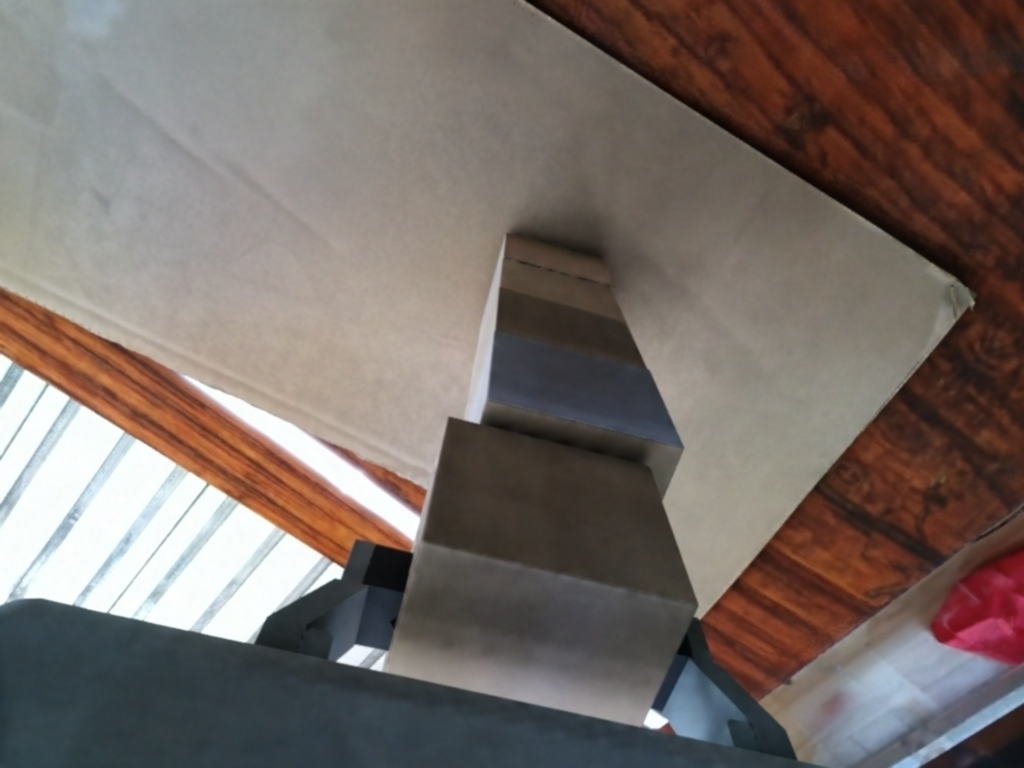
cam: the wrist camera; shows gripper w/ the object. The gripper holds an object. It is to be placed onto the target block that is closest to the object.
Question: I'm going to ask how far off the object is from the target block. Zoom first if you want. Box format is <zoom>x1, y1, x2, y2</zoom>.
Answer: <zoom>180, 198, 750, 768</zoom>
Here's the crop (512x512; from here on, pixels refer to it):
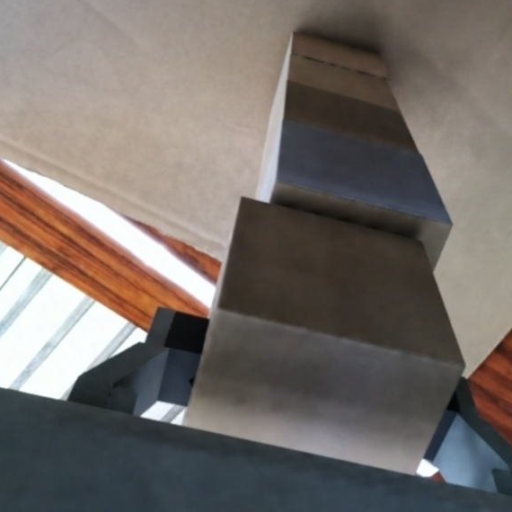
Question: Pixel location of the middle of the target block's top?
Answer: (337,282)
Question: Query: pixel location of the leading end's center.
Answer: (306,297)
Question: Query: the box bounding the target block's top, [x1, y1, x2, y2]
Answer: [230, 179, 454, 372]
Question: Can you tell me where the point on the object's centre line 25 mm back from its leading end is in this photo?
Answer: (307,346)
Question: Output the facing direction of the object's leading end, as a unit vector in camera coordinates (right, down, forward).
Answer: [0.00, -0.38, 0.93]
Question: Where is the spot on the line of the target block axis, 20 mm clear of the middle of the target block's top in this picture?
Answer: (341,319)
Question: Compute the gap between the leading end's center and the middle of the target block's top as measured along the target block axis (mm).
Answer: 3
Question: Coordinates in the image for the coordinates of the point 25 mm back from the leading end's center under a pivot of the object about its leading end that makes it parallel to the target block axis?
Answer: (306,347)
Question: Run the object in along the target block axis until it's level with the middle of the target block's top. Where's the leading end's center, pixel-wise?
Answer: (306,291)
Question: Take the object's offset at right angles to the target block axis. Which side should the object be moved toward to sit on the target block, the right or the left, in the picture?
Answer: right
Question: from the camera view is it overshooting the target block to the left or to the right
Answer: to the left
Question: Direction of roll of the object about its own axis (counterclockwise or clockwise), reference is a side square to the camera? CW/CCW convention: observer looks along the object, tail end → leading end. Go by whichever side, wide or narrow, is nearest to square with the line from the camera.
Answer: Clockwise
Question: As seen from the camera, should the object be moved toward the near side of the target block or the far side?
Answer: near
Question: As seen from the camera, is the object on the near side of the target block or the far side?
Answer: far
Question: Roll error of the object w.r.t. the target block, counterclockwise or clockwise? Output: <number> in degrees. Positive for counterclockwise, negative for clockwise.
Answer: -1
